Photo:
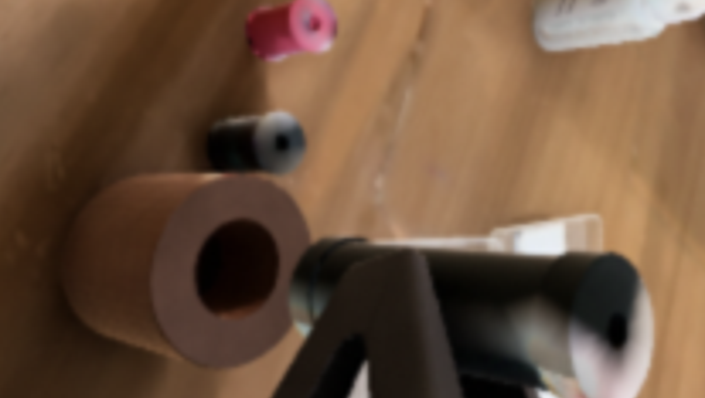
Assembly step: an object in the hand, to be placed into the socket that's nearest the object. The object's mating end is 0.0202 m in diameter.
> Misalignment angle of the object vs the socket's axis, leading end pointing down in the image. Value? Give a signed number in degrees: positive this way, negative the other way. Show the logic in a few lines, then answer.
Leading end at (330, 289)
50 mm back along its center line: (543, 320)
If it were straight, that would be at (544, 321)
The difference has a component of 1.4 px up in the image
At about 7.26 px/mm, that's 1.4 / 7.26 = 0.2 mm
Its tail end leans asin(0.2 / 50) = 0° that way
=> 0
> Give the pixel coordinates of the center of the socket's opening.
(239, 268)
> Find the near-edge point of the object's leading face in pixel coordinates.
(287, 284)
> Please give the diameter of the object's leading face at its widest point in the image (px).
111
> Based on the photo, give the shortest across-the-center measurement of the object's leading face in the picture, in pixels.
82
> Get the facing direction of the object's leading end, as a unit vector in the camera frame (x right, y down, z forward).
[-0.70, 0.14, 0.70]
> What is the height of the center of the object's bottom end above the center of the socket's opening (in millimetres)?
33.6
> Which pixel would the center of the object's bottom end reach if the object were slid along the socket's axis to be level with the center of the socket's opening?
(236, 275)
